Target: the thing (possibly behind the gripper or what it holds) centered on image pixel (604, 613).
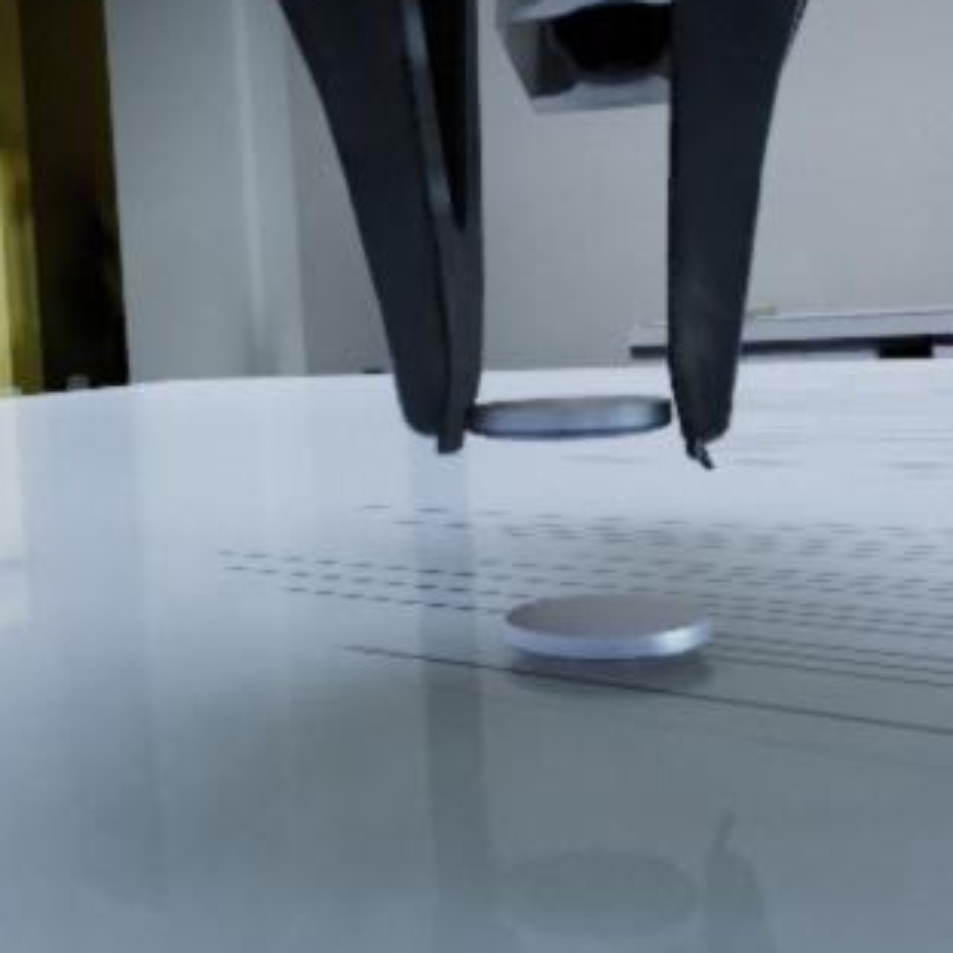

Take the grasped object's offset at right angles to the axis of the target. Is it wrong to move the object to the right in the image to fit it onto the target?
No
